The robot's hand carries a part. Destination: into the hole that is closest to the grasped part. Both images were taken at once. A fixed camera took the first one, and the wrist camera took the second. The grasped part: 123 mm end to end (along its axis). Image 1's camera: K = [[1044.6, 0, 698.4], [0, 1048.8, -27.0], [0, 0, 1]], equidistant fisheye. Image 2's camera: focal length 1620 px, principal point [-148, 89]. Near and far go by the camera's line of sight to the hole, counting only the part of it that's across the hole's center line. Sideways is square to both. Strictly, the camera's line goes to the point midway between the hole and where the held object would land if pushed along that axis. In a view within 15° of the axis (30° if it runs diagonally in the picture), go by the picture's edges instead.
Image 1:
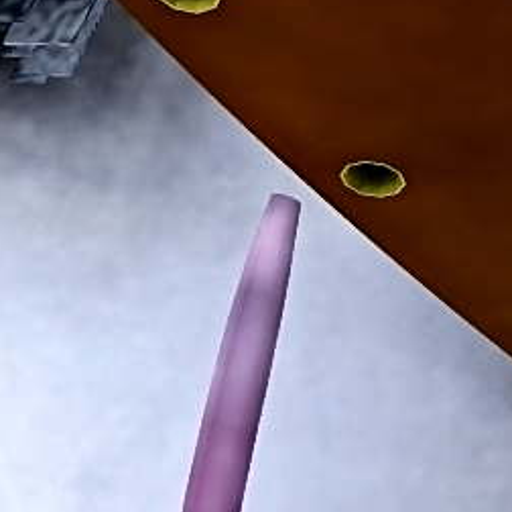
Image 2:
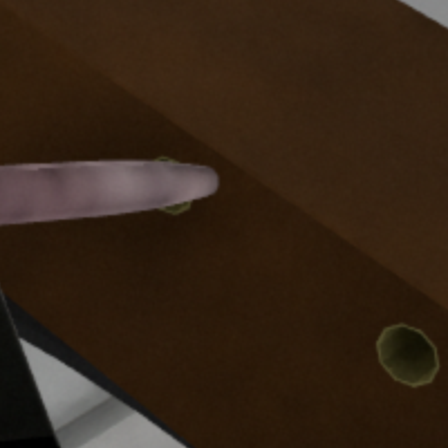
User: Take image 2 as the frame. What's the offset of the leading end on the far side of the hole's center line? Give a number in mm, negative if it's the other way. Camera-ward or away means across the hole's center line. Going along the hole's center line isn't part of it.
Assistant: -7
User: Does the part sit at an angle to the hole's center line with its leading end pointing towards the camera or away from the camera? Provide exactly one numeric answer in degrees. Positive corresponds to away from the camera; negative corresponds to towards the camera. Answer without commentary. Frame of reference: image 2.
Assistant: +7.8
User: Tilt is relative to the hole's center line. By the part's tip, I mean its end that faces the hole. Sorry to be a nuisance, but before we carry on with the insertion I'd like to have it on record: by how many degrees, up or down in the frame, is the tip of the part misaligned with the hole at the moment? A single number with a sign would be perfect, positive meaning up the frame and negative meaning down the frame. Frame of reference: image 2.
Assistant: -12.6°
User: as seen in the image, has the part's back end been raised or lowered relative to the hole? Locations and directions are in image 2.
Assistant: it's been raised.
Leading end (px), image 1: [286, 199]
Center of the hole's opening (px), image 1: [372, 179]
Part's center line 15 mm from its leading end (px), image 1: [240, 378]
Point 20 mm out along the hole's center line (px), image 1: [350, 406]
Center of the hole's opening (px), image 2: [168, 185]
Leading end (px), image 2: [205, 181]
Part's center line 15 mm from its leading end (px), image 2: [103, 188]
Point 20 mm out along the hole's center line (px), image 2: [32, 255]
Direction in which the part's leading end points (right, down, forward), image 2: [0.70, 0.00, 0.71]
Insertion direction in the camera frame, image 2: [0.70, -0.25, 0.67]
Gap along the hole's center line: 4 mm
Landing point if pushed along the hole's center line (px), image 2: [228, 169]
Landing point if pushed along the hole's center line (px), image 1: [292, 162]
